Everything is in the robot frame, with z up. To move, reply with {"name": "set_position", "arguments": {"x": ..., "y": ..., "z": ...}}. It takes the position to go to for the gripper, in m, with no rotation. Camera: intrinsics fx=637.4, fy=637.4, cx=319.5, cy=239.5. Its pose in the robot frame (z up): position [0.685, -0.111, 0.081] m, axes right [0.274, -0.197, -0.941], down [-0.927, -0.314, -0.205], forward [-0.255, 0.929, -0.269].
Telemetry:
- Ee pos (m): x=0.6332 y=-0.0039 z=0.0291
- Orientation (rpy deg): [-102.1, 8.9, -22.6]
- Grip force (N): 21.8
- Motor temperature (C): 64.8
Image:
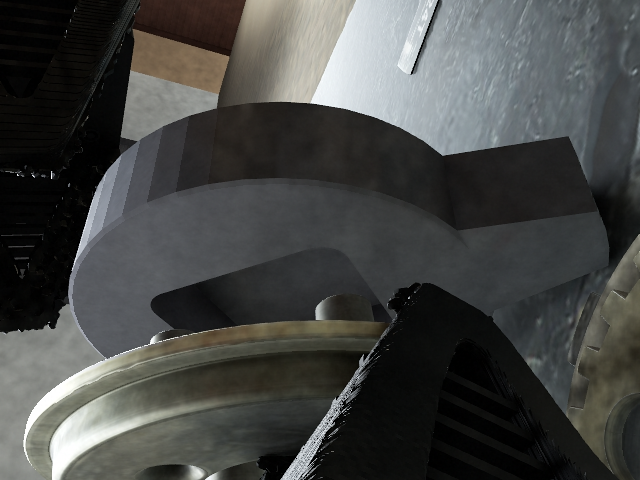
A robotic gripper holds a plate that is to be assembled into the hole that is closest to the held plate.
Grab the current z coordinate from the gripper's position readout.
0.0291 m

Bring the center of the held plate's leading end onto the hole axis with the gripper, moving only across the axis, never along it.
{"name": "set_position", "arguments": {"x": 0.6282, "y": -0.0006, "z": 0.0274}}
